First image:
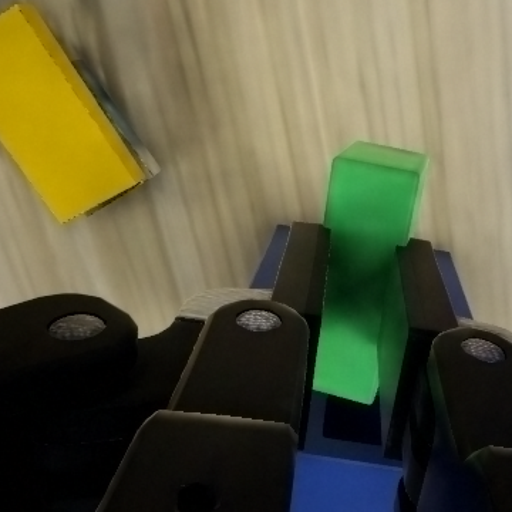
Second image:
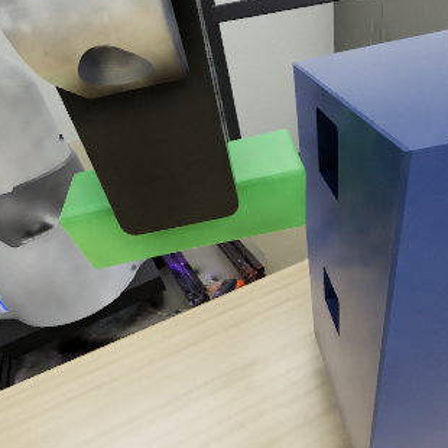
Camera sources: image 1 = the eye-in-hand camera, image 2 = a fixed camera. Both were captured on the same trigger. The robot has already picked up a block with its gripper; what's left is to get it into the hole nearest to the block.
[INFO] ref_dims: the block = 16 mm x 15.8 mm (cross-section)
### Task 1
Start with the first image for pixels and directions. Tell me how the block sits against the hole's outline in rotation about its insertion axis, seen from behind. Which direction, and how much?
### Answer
Clockwise, 13 degrees
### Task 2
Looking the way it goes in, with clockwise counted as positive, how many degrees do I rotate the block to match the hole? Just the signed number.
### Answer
-13
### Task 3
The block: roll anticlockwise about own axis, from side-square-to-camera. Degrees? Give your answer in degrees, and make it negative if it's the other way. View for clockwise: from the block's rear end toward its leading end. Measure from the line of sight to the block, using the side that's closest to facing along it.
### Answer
-9
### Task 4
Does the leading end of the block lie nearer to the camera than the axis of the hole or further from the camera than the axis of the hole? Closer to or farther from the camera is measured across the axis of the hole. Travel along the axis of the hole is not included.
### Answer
further
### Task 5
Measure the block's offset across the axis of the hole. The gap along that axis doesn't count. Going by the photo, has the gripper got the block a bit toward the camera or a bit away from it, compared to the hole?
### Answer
A bit away from the camera, 1 mm.
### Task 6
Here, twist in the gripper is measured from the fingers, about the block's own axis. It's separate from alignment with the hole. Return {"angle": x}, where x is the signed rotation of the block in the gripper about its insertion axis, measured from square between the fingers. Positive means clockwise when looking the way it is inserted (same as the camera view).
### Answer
{"angle": 14}
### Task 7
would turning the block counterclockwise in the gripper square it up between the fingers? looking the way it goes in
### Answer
yes
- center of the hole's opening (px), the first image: [363, 416]
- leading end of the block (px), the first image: [343, 376]
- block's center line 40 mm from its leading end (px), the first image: [375, 200]
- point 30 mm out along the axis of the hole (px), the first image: [388, 293]
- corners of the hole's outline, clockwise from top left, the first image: [327, 387], [400, 398], [404, 449], [321, 437]
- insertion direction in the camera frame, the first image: [-0.16, 0.93, 0.34]
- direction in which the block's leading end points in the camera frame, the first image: [-0.16, 0.93, 0.33]
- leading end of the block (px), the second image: [298, 177]
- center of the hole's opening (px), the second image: [326, 152]
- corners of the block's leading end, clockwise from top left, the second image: [288, 125], [306, 169], [307, 227], [292, 182]
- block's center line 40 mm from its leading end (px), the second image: [120, 213]
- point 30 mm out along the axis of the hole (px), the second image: [198, 178]
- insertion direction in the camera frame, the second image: [0.98, -0.19, -0.03]
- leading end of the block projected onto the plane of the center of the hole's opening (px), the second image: [334, 170]
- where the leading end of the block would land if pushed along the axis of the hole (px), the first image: [337, 407]
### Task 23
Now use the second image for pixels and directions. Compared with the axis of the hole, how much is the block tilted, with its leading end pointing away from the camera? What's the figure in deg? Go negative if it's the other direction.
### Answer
0
